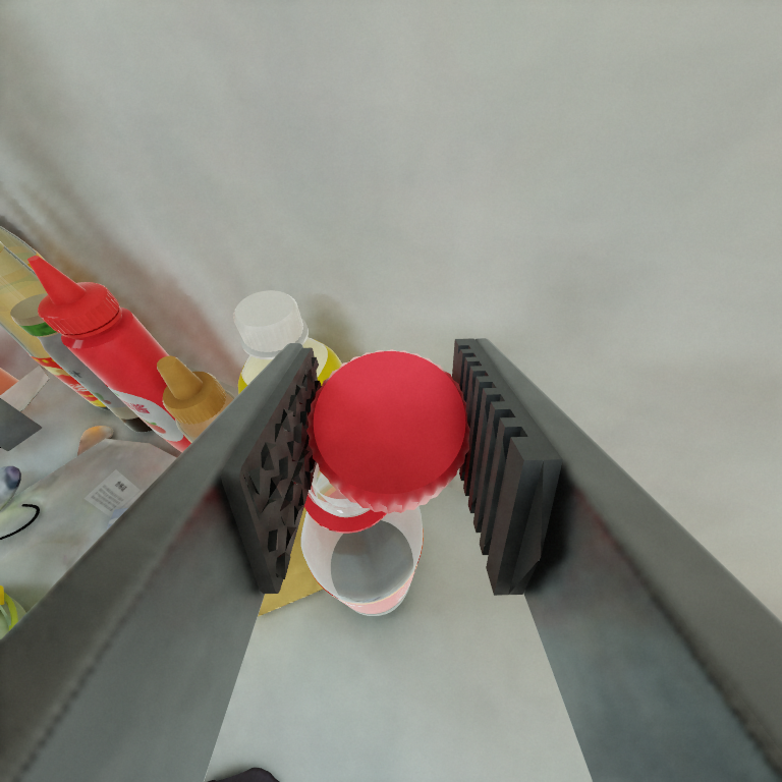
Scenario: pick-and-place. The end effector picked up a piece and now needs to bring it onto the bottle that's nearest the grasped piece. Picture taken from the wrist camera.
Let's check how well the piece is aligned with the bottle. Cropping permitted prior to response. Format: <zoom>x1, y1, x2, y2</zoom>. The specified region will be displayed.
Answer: <zoom>220, 290, 550, 620</zoom>
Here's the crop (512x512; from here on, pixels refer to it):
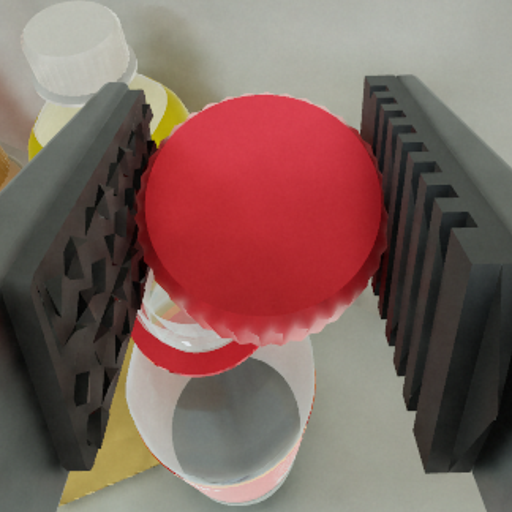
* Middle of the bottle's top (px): [193, 265]
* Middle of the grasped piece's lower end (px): [264, 235]
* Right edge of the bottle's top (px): [259, 253]
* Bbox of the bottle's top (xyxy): [126, 208, 260, 332]
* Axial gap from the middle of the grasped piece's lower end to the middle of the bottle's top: 22.8 mm
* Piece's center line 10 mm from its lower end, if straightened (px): [264, 198]
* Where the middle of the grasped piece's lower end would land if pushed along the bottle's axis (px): [265, 295]
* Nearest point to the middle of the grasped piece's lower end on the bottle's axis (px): [175, 200]
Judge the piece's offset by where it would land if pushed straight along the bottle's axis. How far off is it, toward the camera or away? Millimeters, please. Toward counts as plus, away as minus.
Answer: +8.4 mm
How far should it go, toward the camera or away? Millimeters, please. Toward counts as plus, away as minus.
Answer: -8.4 mm
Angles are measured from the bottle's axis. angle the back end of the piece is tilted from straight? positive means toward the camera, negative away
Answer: +11°
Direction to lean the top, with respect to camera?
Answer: Away from the camera.
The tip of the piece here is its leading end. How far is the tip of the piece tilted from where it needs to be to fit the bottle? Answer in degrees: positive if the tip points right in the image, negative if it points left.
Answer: +3°
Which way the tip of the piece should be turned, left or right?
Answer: It should be turned to the left.
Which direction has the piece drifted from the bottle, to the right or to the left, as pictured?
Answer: It has drifted to the right.
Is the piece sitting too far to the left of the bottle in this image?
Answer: No
